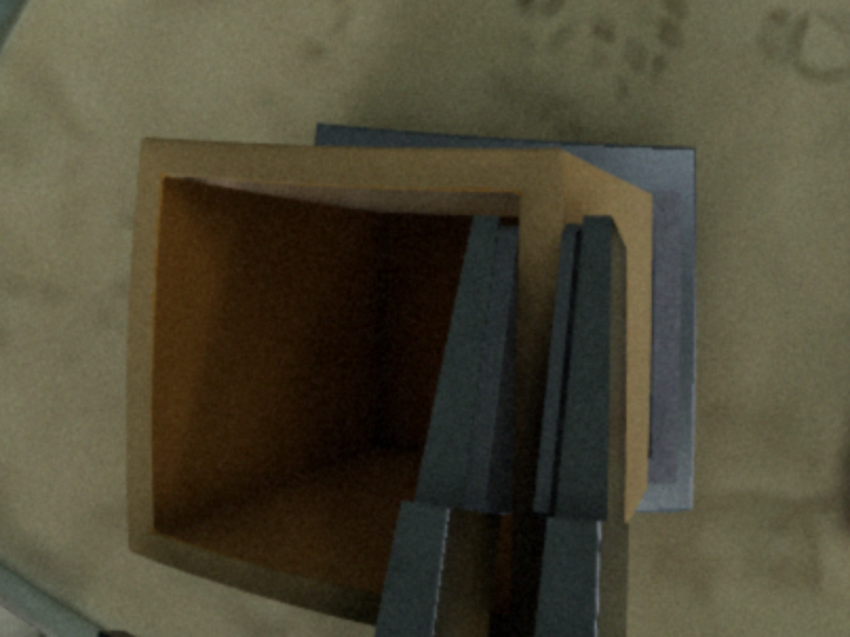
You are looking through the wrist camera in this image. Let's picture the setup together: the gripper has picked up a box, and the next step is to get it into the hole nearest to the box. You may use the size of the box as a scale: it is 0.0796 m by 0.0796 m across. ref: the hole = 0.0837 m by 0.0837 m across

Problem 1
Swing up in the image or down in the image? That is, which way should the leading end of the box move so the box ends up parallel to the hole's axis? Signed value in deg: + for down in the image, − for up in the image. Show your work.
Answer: Leading end at (501, 339)
50 mm back along its center line: (430, 359)
If it were straight, that would be at (511, 341)
The difference has a component of 20.5 px down in the image
At about 4.63 px/mm, that's 20.5 / 4.63 = 4.4 mm
Its rear end leans asin(4.4 / 50) = 5° that way, so its leading end points up in the image
Answer: 5
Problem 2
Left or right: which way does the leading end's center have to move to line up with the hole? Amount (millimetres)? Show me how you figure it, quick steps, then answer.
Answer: Leading end at (501, 339), hole at (528, 334)
Gap along the axis ≈ 52.6 mm
Pushed straight in, it lands at (494, 337)
Its miss has a component of 33.3 px left
Scale that way ≈ 3.07 px/mm
Offset = 33.3 / 3.07 = 10.8 mm
Answer: 10.8 mm right
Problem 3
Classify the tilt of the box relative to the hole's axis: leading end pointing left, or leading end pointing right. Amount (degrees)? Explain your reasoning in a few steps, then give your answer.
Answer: Leading end at (501, 339)
50 mm back along its center line: (430, 359)
If it were straight, that would be at (511, 341)
The difference has a component of 81.0 px left
At about 4.79 px/mm, that's 81.0 / 4.79 = 16.9 mm
Its rear end leans asin(16.9 / 50) = 20° that way, so its leading end points right
Answer: 20° right
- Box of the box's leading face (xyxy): [363, 189, 652, 491]
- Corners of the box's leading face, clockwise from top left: (372, 189), (652, 193), (647, 491), (363, 461)
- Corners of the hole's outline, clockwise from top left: (408, 203), (655, 216), (651, 458), (393, 450)
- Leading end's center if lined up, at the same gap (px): (542, 335)
